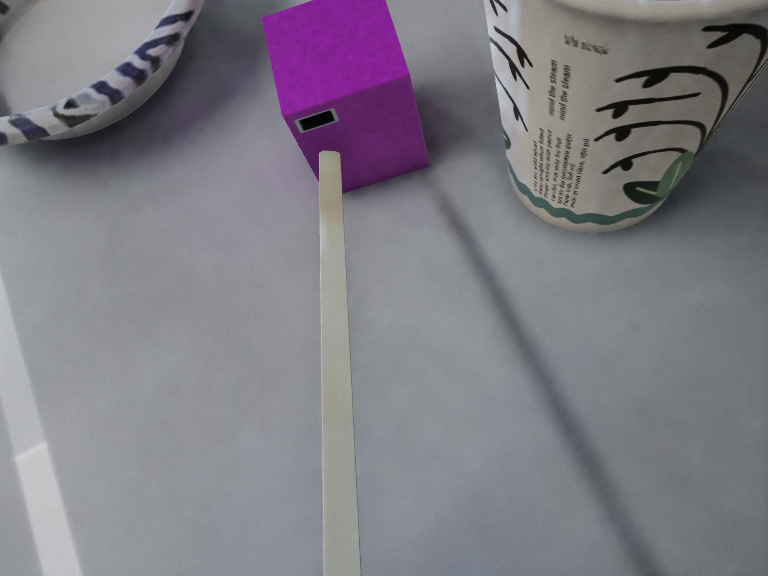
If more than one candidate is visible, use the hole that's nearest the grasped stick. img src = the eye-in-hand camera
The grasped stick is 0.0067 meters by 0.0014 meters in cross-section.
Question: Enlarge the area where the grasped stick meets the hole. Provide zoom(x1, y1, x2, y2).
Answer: zoom(250, 70, 400, 220)
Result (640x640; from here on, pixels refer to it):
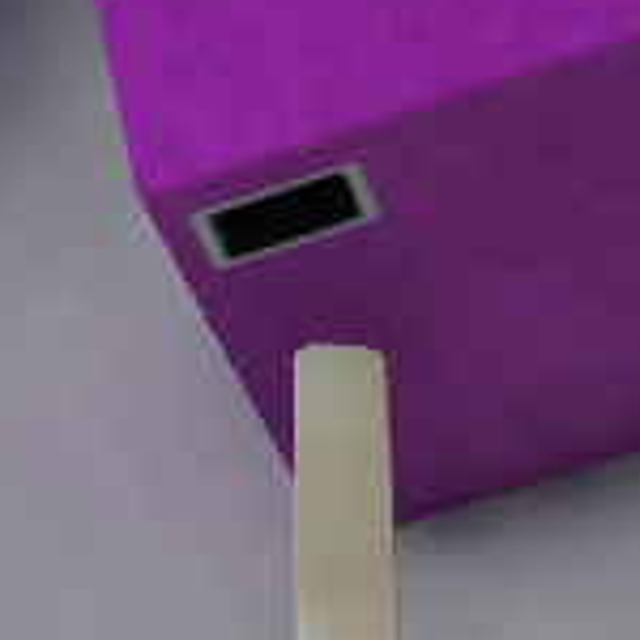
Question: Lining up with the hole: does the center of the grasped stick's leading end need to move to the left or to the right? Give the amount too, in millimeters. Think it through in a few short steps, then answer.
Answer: Leading end at (339, 351), hole at (285, 216)
Gap along the axis ≈ 12.3 mm
Pushed straight in, it lands at (308, 221)
Its miss has a component of 21.2 px to the right
Scale that way ≈ 13.28 px/mm
Offset = 21.2 / 13.28 = 1.6 mm
Answer: 1.6 mm left
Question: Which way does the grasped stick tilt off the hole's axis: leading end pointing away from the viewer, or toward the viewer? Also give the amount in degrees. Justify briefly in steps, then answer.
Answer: If it were straight, the grasped stick would be seen about 53° from end-on
It's seen about 36° from end-on
Its tail end leans 53 - 36 = 17° toward the viewer, so its leading end points away from the viewer
Answer: 17° away
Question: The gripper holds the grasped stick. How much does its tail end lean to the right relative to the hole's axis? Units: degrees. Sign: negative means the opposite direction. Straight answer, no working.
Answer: -7
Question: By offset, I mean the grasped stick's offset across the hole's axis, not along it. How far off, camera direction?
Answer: 1.2 mm too far from the camera.
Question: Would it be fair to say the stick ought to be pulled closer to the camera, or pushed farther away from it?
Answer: pulled
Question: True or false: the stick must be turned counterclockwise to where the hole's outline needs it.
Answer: True
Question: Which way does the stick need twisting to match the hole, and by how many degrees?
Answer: Counterclockwise, 19°
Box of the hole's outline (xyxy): [205, 170, 363, 260]
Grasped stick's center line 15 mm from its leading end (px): (343, 480)
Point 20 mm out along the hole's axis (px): (336, 431)
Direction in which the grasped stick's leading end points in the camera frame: [-0.08, -0.75, 0.66]
